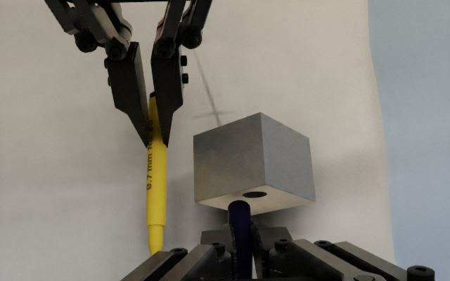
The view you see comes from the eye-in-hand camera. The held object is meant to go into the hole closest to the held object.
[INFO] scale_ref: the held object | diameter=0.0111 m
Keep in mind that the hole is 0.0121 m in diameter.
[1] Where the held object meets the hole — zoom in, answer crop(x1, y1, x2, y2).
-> crop(170, 141, 310, 281)
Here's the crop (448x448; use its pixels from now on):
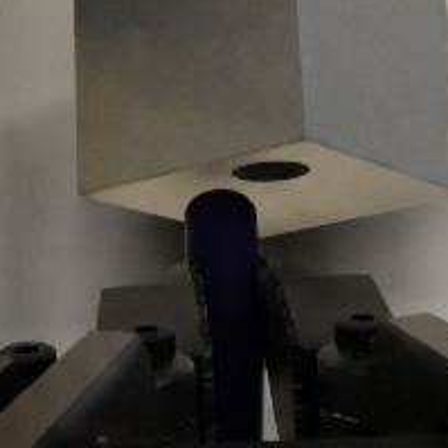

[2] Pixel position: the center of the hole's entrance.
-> (270, 171)

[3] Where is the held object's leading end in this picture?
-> (219, 209)

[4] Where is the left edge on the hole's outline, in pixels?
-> (231, 173)

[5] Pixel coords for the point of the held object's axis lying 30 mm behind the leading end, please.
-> (230, 381)

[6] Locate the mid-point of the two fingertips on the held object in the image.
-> (223, 277)

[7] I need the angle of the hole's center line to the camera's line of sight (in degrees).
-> 75°

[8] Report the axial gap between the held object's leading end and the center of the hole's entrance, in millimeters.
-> 4.9 mm

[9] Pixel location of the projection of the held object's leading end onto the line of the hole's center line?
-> (273, 202)

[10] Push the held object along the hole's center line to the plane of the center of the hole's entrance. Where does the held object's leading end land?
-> (218, 178)

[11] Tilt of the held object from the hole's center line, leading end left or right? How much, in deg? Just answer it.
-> Left, 1°

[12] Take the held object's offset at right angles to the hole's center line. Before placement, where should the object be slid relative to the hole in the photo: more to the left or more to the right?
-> It should be slid more to the right.

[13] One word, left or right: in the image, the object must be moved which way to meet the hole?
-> right

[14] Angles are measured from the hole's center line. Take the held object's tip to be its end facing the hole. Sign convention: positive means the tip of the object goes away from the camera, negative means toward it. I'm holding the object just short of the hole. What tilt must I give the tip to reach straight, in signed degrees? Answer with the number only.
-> -24

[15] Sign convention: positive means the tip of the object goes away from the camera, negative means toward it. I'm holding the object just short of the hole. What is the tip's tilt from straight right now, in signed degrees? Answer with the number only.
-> 24
